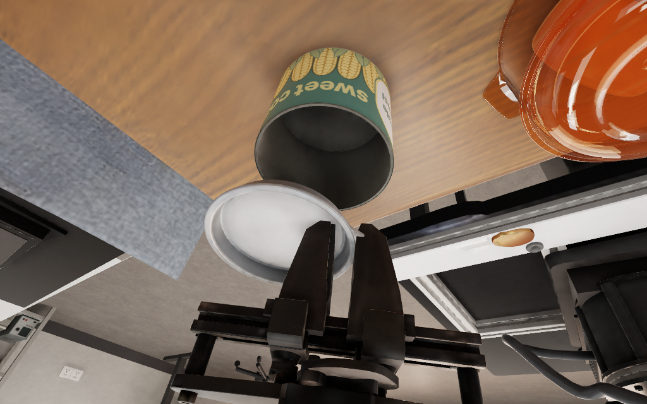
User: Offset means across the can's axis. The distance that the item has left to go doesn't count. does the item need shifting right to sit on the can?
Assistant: yes
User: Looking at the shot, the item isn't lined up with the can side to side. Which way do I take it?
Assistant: Right
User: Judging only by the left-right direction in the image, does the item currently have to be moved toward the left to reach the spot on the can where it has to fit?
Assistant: No
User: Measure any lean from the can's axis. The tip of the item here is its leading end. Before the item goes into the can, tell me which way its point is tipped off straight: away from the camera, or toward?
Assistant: Away
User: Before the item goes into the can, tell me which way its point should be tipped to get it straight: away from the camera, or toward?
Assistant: Toward
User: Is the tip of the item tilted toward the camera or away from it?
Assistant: away
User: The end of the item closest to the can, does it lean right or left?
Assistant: It leans right.
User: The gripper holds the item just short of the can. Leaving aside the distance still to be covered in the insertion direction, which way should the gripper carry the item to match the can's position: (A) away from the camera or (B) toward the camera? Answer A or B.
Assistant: B
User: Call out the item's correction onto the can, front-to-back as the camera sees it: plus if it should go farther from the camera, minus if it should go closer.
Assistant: -20.0 mm
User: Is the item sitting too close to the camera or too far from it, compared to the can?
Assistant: Too far
